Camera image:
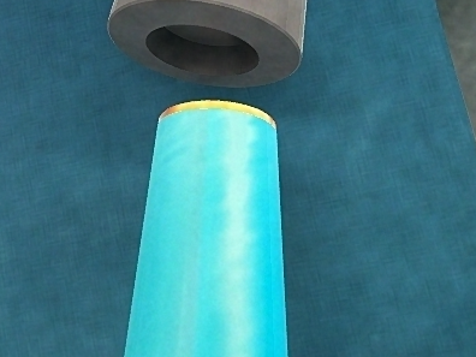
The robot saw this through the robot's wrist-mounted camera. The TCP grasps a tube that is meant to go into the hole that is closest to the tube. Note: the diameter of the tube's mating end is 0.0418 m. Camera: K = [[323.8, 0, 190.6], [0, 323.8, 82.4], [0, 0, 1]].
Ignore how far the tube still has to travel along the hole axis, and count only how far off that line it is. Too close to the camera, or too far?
Too close.

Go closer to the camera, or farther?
Farther.

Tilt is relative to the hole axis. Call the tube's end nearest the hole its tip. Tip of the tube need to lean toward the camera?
Yes

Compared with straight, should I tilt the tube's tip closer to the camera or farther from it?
Closer to the camera.

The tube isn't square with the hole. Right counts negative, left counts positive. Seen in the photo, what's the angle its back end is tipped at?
-6°

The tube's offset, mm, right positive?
10.4 mm
